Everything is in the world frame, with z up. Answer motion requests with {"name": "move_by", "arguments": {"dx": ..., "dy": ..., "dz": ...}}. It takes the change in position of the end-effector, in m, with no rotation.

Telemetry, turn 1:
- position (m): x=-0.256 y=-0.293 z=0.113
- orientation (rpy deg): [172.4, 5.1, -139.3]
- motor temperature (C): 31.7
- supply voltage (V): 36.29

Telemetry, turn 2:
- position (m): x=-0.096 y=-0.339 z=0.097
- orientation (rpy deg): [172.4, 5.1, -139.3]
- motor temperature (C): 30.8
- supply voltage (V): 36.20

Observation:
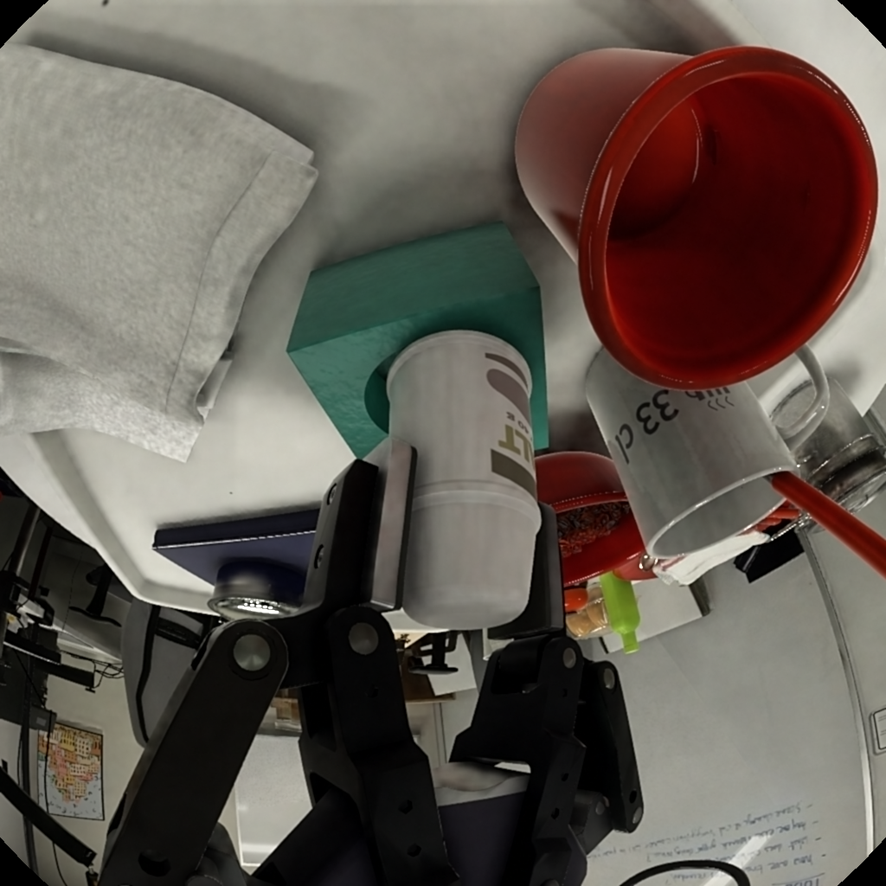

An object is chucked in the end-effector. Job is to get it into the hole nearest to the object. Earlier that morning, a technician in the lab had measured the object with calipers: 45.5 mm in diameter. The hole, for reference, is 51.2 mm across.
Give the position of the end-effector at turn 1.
x=-0.256 y=-0.293 z=0.113
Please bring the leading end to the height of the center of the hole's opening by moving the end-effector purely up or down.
{"name": "move_by", "arguments": {"dx": 0.000, "dy": 0.000, "dz": -0.004}}
